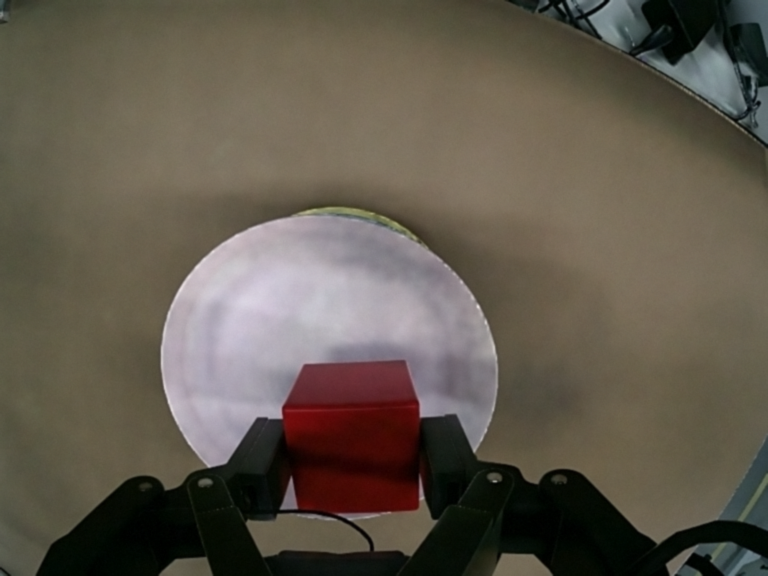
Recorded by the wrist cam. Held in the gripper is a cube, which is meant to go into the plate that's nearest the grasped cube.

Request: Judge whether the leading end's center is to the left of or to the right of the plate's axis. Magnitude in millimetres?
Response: right, 19 mm
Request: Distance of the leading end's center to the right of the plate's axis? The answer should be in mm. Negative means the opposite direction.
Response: 19
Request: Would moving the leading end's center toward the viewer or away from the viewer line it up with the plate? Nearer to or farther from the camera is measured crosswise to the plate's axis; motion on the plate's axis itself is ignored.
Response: away
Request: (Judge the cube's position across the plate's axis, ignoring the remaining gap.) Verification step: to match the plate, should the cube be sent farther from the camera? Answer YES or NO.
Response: YES
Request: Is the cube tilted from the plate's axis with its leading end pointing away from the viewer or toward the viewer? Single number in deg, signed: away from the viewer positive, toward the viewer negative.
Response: 6
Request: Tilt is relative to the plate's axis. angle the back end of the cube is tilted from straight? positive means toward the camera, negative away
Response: +6°
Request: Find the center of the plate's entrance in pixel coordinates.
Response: (321, 394)
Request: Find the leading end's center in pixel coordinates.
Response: (357, 409)
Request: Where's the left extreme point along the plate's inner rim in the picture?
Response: (163, 362)
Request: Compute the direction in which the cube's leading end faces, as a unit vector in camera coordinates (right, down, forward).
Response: [-0.04, -0.13, 0.99]
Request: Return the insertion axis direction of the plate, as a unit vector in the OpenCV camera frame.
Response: [-0.03, -0.24, 0.97]
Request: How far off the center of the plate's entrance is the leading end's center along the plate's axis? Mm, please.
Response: 16 mm
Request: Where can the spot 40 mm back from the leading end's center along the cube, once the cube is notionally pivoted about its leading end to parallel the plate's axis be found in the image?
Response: (354, 460)
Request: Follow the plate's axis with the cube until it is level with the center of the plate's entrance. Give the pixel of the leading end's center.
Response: (358, 393)
